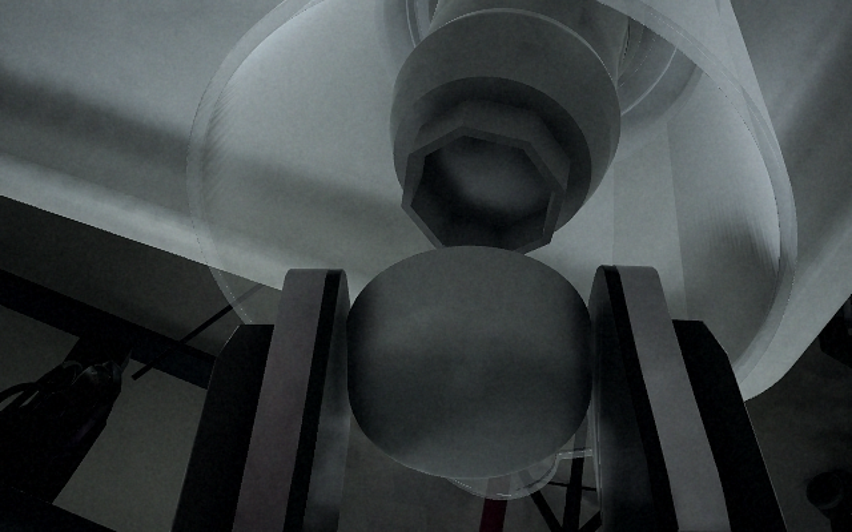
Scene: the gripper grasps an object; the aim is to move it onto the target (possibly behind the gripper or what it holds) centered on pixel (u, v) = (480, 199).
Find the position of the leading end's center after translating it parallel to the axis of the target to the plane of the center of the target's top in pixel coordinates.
(498, 220)
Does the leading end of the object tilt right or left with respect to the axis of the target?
Left
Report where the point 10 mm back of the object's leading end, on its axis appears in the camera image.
(469, 402)
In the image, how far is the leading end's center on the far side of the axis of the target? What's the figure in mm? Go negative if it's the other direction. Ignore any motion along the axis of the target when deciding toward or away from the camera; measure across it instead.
+3
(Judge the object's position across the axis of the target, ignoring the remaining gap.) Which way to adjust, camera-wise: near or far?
Near.
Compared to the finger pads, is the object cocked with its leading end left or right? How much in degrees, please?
0°
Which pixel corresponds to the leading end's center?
(467, 342)
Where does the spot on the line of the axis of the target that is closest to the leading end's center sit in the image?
(445, 319)
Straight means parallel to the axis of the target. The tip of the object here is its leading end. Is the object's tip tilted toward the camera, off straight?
No.
